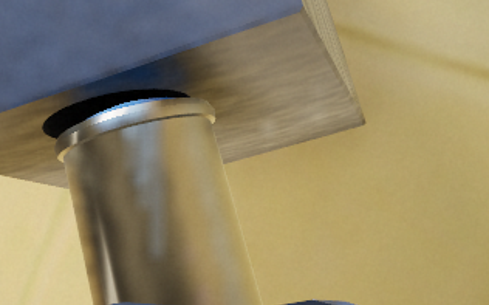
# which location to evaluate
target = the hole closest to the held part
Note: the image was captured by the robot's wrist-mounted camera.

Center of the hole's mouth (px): [118, 117]
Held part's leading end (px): [129, 106]
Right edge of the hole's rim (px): [193, 103]
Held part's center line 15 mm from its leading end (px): [155, 211]
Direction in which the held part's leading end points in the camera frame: [-0.25, -0.92, 0.31]
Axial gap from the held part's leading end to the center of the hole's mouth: 0.17 cm
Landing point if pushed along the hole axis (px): [127, 95]
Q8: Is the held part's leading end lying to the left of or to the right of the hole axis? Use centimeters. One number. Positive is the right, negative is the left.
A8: 0.19
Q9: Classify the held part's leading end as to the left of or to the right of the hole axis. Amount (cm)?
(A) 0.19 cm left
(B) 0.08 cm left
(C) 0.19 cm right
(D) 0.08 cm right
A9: C
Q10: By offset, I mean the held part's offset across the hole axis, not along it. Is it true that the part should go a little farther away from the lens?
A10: Yes
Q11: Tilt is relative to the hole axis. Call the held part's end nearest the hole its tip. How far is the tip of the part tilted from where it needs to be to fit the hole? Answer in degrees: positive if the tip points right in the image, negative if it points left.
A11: -3°
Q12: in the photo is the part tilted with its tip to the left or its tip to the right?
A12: left
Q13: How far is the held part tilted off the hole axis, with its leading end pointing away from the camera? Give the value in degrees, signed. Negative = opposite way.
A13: -4
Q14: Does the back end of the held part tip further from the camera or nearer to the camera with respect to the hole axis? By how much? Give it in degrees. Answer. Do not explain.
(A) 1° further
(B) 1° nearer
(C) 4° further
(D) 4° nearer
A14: C
